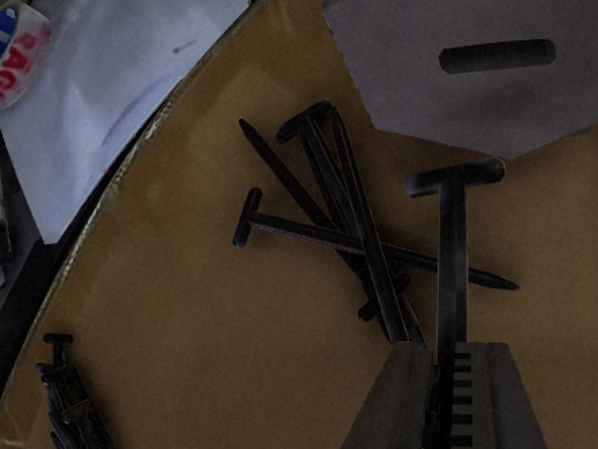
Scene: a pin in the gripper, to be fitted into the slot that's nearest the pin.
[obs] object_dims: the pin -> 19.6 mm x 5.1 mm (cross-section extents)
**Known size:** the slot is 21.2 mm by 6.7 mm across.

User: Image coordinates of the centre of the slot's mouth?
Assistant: (497, 56)
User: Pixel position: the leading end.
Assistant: (453, 167)
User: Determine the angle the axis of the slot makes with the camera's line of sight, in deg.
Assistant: 40°
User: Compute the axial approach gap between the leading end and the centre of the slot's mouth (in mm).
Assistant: 14 mm
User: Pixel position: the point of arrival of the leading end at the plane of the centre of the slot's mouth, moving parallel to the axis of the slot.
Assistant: (453, 114)
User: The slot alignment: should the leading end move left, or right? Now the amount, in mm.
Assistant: right, 9 mm
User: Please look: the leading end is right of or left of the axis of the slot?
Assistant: left
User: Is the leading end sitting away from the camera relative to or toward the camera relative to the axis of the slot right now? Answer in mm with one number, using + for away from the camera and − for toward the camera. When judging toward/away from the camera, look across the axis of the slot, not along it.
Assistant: 15
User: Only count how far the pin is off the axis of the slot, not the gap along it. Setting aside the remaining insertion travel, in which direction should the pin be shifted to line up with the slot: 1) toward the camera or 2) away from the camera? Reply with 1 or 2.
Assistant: 1
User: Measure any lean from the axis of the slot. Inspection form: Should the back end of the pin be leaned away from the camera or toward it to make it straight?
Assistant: The back end should be leaned 2° toward the camera.
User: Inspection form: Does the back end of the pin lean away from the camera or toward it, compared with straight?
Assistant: The back end leans 2° away from the camera.
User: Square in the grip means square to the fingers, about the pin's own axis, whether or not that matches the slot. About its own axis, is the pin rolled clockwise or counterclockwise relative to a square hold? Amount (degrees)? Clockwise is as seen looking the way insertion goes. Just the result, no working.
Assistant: counterclockwise, 19°
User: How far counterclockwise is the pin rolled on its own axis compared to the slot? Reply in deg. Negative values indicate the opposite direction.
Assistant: 11
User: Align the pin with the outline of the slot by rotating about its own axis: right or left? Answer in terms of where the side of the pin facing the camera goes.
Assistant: right
